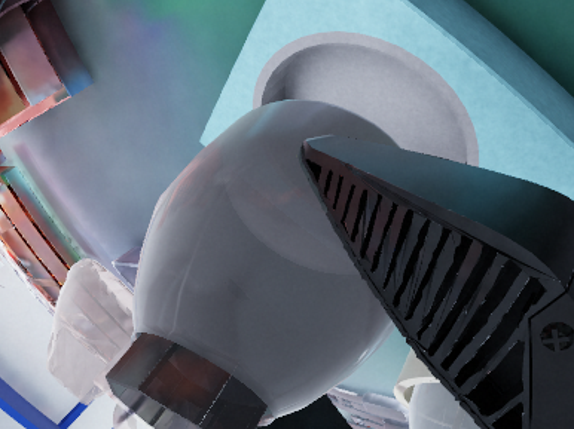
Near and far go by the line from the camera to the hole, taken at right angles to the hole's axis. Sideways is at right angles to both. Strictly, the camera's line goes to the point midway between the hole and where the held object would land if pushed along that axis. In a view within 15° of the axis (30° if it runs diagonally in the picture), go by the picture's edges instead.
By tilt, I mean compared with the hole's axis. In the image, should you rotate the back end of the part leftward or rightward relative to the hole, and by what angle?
Leftward, 3.0°
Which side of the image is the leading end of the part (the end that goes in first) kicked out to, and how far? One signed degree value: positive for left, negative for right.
3.0°
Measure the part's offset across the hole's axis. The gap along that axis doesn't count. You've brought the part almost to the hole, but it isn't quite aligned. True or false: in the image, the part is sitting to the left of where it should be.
True
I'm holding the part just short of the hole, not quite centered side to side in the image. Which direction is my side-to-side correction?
Rightward.
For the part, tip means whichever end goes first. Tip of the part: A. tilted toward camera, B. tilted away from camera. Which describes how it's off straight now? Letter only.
B
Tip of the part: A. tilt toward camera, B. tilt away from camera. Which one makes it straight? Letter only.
A
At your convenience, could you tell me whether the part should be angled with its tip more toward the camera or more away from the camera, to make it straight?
Toward
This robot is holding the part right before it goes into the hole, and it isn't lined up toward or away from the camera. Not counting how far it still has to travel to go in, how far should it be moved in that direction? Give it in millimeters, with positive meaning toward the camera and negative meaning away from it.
+13 mm
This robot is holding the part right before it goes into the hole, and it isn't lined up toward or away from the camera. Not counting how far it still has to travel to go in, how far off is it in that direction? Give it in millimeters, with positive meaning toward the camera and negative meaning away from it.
-13 mm
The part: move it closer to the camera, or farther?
Closer
